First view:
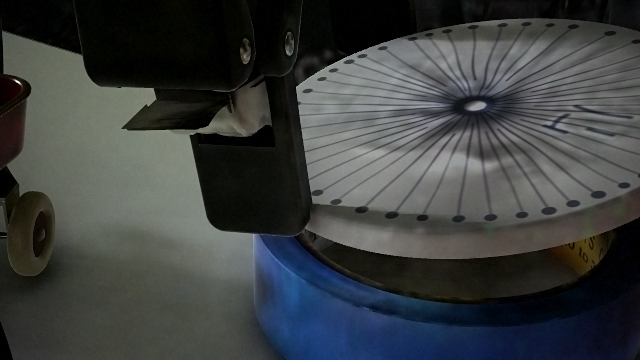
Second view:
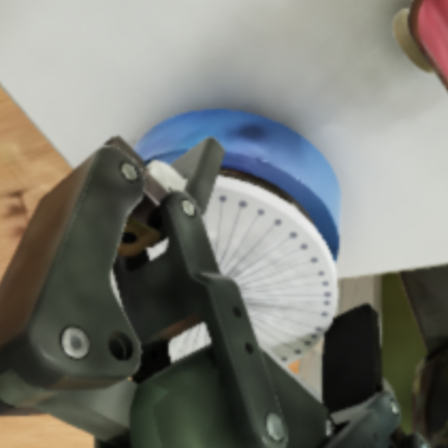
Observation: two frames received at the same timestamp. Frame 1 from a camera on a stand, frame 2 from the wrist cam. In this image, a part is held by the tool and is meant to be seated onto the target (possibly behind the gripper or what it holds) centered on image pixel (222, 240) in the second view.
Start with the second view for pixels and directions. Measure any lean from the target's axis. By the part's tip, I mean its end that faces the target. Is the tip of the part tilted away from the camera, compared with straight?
Yes
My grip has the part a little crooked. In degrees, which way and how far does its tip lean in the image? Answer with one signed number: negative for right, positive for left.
1.6°
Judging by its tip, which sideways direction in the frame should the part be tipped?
Right
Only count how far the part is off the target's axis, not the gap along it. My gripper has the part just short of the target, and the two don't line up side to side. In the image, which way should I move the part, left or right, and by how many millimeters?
Right, 1.8 mm
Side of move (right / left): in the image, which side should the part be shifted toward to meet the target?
Right
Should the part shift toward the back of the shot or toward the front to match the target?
Toward the front
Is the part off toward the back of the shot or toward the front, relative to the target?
Toward the back
